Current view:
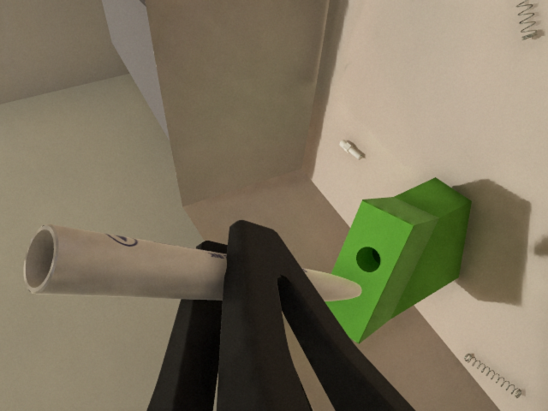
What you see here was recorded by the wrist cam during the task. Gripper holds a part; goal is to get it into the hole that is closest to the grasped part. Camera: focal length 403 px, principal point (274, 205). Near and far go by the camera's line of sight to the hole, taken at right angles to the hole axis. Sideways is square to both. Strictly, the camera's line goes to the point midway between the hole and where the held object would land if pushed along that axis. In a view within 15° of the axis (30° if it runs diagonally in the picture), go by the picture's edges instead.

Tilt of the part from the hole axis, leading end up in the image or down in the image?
Down
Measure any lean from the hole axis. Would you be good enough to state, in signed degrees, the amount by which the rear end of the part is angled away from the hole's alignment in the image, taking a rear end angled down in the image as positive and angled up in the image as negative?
-14°
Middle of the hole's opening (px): (368, 259)
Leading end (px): (356, 290)
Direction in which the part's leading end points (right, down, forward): [0.60, 0.21, 0.77]
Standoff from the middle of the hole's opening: 13 mm
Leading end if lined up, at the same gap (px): (353, 265)
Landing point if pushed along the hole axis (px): (370, 282)
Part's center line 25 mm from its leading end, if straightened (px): (321, 308)
